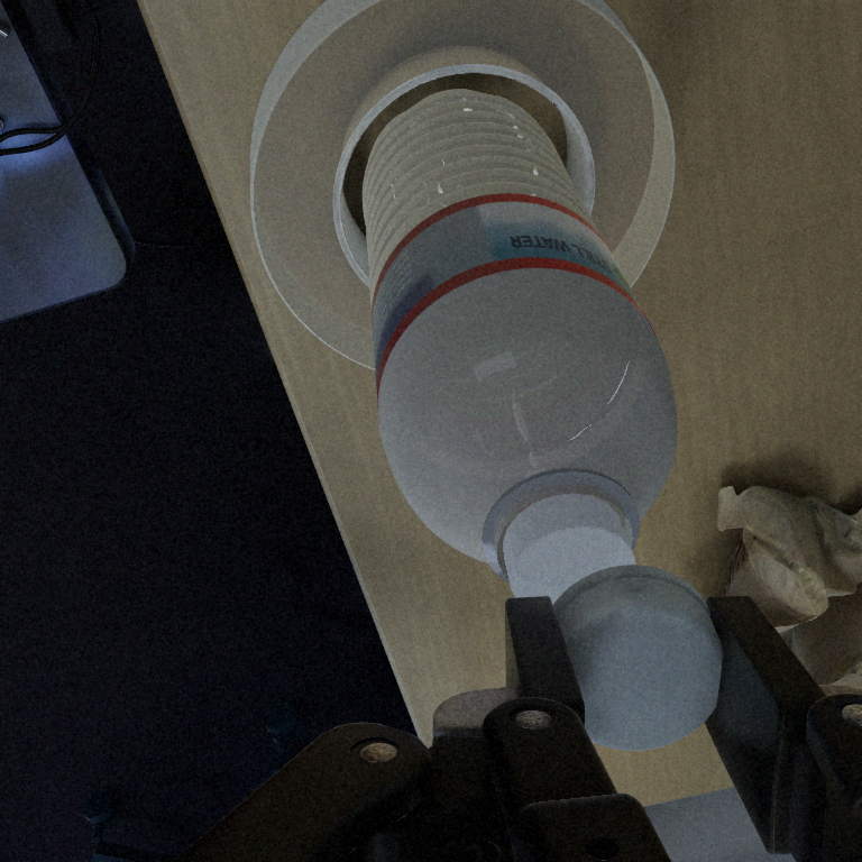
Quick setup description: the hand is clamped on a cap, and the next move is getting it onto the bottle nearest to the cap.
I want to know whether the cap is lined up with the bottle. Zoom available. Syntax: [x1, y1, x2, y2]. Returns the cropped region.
[440, 390, 810, 760]
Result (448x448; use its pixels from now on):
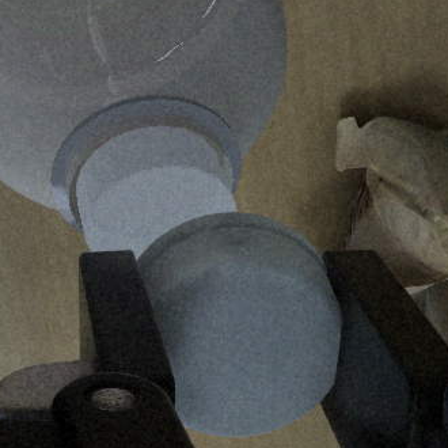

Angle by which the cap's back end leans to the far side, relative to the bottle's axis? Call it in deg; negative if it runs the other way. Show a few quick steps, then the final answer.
Leading end at [225, 303]
10 mm back along its center line: [239, 347]
If it were straight, that would be at [244, 360]
The difference has a component of 12.8 px to the near side
At about 5.19 px/mm, that's 12.8 / 5.19 = 2.5 mm
Its back end leans asin(2.5 / 10) = 14° that way, so its leading end points to the far side
=> -14

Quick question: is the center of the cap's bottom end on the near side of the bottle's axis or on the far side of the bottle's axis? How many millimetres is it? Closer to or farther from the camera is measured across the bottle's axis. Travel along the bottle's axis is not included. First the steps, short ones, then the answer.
Leading end at [225, 303], bottle at [160, 225]
Gap along the axis ≈ 15.9 mm
Pushed straight on, it lands at [199, 223]
Its miss has a component of 8.7 px to the far side
Scale that way ≈ 5.01 px/mm
Offset = 8.7 / 5.01 = 1.7 mm
=> Far side, 1.7 mm

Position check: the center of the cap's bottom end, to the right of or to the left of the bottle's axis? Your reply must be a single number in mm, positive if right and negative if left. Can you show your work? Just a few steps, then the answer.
Leading end at [225, 303], bottle at [160, 225]
Gap along the axis ≈ 15.9 mm
Pushed straight on, it lands at [199, 223]
Its miss has a component of 37.6 px right
Scale that way ≈ 6.95 px/mm
Offset = 37.6 / 6.95 = 5.4 mm
=> 5.4
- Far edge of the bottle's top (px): [177, 277]
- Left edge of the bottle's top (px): [86, 246]
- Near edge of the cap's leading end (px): [199, 215]
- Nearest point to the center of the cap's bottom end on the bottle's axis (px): [184, 306]
